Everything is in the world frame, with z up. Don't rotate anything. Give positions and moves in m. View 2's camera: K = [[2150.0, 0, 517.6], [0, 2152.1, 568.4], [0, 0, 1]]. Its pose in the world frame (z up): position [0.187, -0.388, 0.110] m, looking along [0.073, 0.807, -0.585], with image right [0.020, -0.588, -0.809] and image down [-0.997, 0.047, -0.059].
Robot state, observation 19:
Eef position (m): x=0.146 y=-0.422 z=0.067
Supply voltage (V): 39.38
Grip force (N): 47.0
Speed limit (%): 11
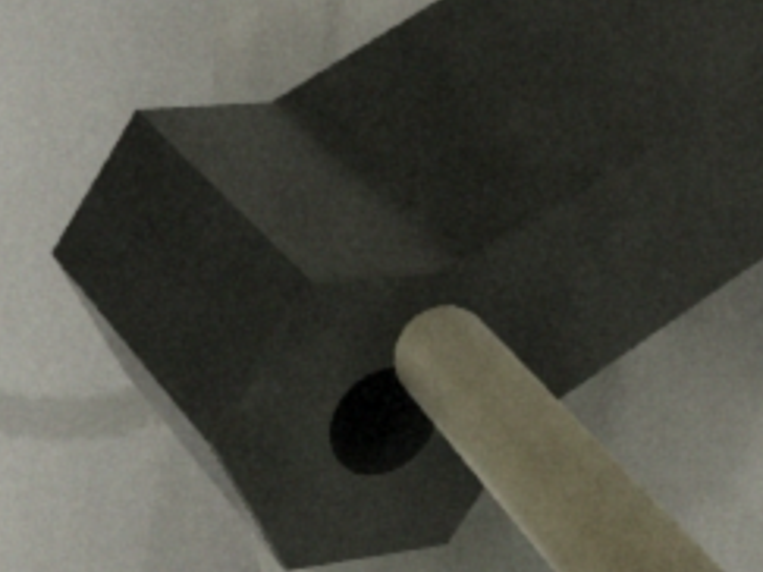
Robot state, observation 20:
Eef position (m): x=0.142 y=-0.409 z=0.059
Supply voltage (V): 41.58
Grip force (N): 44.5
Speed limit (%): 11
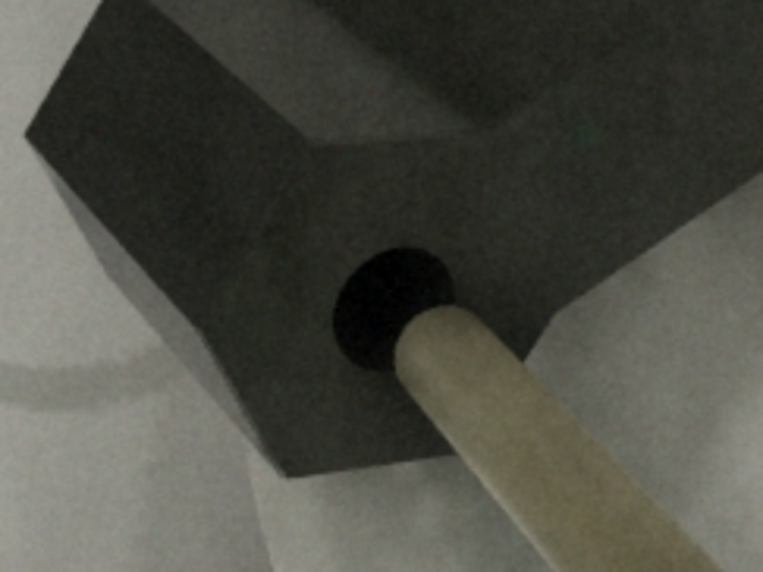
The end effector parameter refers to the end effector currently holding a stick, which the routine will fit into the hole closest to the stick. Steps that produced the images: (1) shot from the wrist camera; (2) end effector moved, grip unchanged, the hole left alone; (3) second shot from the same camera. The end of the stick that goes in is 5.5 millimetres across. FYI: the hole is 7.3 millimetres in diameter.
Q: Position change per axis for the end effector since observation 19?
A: x=-0.004 y=0.013 z=-0.008

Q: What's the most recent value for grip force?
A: 44.5 N

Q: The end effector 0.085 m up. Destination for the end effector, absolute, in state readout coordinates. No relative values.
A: x=0.142 y=-0.409 z=0.144

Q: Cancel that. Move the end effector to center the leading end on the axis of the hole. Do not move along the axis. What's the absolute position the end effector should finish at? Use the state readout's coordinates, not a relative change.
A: x=0.143 y=-0.410 z=0.062
